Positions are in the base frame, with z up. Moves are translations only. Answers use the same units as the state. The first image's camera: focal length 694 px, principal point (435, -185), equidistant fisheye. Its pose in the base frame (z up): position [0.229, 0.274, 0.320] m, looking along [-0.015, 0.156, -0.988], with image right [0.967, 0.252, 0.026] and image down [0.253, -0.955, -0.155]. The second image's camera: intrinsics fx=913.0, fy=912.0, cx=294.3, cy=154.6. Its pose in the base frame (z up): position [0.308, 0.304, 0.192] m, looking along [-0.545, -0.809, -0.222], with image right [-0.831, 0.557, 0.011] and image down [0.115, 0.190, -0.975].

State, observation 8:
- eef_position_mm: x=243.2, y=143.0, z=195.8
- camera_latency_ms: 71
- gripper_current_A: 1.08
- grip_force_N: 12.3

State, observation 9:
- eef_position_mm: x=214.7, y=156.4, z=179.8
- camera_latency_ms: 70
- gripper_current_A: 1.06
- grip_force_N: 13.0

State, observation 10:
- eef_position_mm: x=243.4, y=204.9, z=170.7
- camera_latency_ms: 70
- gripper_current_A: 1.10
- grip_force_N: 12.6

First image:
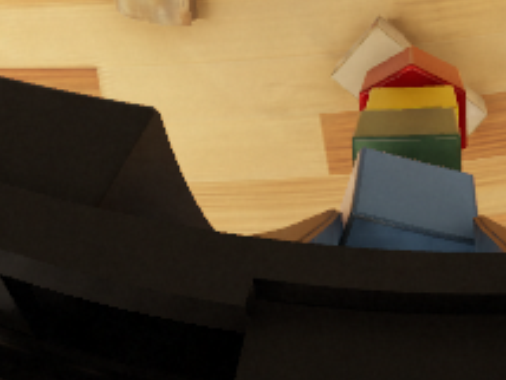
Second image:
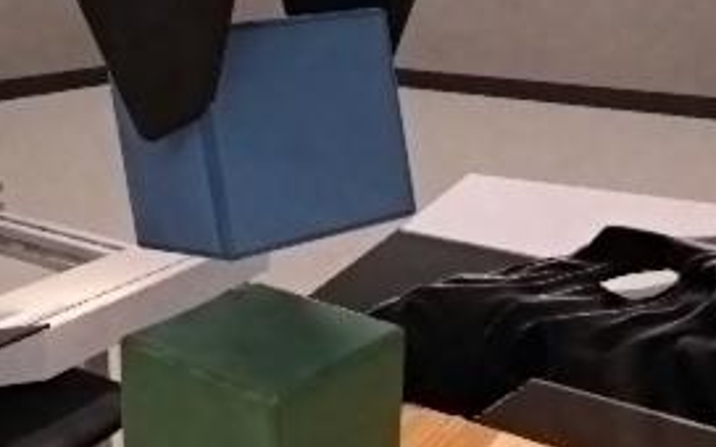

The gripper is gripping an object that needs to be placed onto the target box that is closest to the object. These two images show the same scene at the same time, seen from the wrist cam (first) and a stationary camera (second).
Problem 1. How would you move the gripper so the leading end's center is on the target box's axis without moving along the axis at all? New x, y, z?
x=244.8, y=205.7, z=170.7
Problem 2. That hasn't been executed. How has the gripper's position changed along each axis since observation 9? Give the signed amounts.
x=28.7, y=48.5, z=-9.1
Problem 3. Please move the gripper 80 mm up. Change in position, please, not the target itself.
x=0.0, y=0.0, z=80.0
